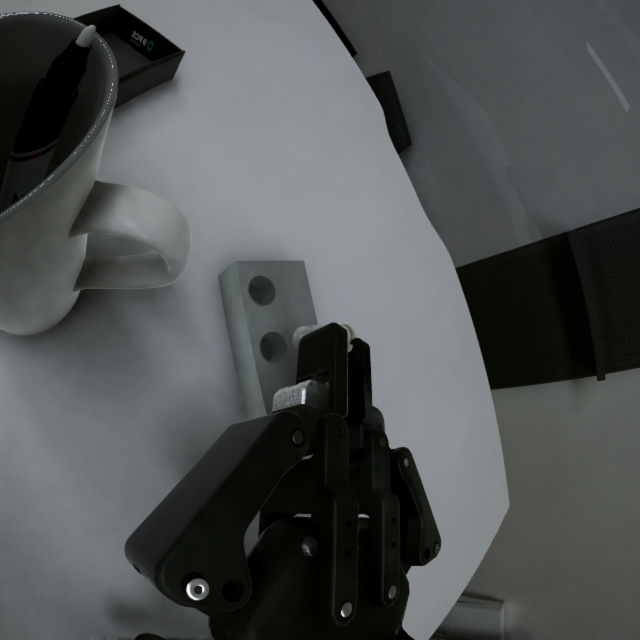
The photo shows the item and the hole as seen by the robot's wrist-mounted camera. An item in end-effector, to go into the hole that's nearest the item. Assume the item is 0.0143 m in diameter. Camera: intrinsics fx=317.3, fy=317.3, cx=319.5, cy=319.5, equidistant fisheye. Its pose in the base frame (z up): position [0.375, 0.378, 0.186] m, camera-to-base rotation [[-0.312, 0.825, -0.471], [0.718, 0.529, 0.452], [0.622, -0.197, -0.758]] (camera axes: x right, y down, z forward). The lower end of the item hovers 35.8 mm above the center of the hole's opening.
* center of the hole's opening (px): (273, 347)
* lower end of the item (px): (303, 341)
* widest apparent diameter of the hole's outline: 32 px
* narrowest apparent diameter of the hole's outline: 27 px
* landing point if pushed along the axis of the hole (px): (267, 350)
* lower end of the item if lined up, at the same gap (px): (310, 338)
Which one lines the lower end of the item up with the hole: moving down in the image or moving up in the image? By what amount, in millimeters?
0.7 mm up
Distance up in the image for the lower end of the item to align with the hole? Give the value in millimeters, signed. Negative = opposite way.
0.7
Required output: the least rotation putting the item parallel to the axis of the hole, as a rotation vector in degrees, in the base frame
[6, -2, 0]
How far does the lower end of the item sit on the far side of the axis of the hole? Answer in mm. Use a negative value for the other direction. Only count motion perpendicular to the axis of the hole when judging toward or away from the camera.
-4.6
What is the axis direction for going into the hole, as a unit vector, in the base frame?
[0.00, 0.00, -1.00]
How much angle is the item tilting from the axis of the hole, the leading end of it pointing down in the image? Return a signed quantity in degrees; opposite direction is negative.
-5
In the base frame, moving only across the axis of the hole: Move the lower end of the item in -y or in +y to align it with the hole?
+y
